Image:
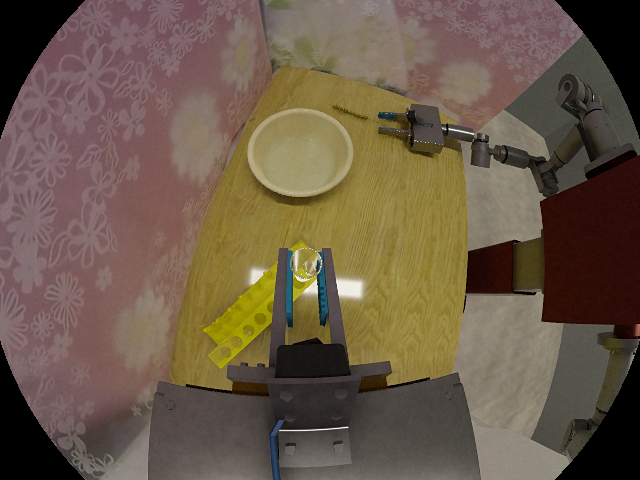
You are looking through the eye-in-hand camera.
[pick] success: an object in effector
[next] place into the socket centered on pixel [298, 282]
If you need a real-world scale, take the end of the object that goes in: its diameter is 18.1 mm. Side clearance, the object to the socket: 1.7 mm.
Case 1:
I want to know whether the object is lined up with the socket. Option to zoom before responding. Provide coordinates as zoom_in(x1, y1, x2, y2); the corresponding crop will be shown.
zoom_in(240, 230, 340, 330)
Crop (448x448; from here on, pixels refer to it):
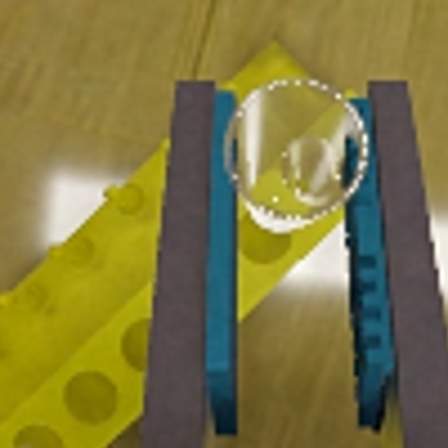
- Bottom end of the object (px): (279, 200)
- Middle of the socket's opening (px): (263, 235)
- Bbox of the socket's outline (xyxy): [235, 208, 291, 263]
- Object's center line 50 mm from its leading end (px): (282, 193)
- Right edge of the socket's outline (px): (291, 236)
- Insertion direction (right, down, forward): [-0.09, 0.18, 0.98]
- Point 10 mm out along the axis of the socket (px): (263, 235)
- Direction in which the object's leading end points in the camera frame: [-0.09, 0.19, 0.98]
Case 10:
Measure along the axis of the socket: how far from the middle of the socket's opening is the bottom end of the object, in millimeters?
Unclear from nearly end-on: roughly 85 to 127 mm. A look from the side would settle it.
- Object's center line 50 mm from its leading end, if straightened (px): (283, 193)
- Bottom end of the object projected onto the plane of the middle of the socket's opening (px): (275, 209)
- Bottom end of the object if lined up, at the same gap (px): (264, 235)
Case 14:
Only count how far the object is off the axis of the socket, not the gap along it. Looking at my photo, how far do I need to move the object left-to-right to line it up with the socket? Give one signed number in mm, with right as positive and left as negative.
-4.5 mm
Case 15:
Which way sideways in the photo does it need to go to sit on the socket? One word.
left
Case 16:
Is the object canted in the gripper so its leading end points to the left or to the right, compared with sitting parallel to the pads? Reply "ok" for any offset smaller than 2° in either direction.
ok
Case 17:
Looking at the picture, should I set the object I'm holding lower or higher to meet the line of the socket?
lower
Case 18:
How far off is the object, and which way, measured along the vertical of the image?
10.4 mm toward the top
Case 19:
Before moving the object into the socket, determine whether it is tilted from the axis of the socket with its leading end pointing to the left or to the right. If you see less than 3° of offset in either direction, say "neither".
neither
